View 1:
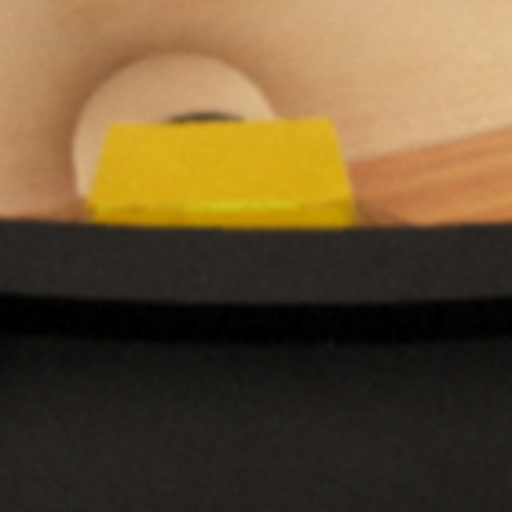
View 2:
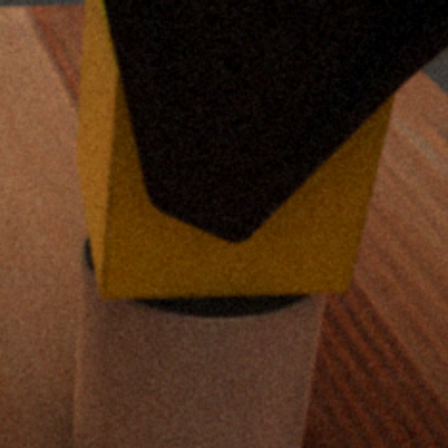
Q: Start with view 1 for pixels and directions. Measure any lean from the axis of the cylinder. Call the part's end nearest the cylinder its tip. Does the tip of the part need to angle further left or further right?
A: Further left
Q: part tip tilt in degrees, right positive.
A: 8
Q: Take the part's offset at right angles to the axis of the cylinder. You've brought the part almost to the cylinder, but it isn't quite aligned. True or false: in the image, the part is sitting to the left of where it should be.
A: False
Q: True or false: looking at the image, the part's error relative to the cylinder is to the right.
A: True
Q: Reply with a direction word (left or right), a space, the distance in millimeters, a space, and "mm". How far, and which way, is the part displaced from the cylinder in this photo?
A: right 2 mm
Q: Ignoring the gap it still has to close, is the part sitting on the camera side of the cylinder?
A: No
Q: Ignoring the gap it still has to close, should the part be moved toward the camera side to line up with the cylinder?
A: Yes
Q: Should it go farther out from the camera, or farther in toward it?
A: Farther in toward the camera, 1 mm.
